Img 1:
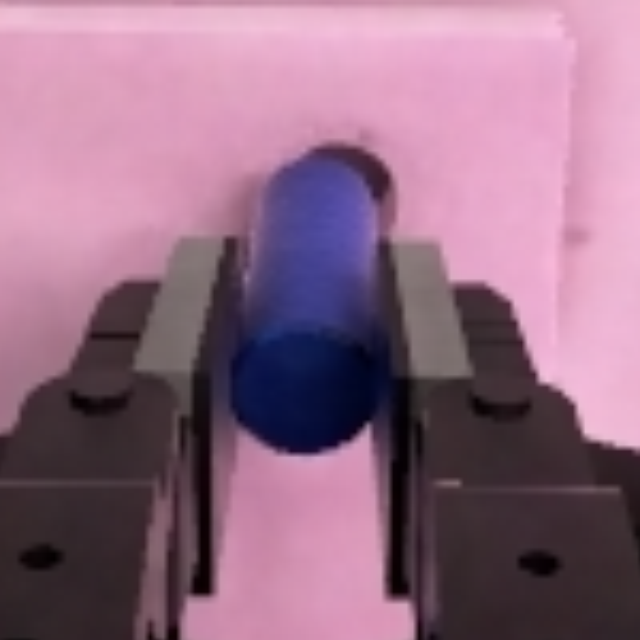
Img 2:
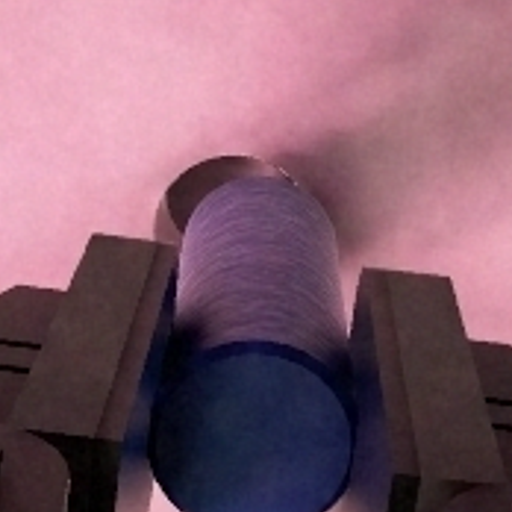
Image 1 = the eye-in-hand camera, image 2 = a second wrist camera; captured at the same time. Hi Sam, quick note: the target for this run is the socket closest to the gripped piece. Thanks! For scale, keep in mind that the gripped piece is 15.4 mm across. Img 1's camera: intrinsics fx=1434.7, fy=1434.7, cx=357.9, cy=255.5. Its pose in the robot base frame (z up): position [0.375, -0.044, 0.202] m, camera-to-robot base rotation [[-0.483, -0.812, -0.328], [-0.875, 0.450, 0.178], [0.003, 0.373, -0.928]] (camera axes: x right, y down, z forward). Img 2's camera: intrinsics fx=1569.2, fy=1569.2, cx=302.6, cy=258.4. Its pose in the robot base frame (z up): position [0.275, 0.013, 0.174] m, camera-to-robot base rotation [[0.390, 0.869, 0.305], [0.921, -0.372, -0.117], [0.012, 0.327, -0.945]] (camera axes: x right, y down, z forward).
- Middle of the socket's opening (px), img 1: (337, 202)
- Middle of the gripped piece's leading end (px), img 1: (315, 209)
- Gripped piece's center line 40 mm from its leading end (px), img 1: (306, 352)
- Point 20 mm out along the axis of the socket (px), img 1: (335, 258)
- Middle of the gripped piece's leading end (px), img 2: (260, 248)
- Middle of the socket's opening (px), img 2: (234, 232)
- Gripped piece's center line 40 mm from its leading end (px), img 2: (255, 398)
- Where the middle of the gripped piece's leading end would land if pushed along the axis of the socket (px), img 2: (260, 236)
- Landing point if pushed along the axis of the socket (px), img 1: (316, 200)

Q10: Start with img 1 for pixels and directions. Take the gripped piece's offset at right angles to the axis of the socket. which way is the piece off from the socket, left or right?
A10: left

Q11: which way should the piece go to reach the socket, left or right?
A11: right

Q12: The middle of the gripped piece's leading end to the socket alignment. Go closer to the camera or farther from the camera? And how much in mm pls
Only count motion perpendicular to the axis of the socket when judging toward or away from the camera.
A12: 0 mm

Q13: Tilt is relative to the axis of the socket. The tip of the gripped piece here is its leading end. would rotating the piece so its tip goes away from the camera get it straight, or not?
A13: yes

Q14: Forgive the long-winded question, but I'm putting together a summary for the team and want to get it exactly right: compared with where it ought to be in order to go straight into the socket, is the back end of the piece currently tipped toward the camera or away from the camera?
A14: Away

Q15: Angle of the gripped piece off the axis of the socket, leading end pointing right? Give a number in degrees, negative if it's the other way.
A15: 0

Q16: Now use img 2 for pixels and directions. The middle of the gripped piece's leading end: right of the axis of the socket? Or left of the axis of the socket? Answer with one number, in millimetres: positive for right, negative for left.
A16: 3

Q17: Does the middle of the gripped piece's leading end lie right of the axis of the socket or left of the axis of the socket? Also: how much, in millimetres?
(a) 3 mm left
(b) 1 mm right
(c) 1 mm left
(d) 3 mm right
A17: d
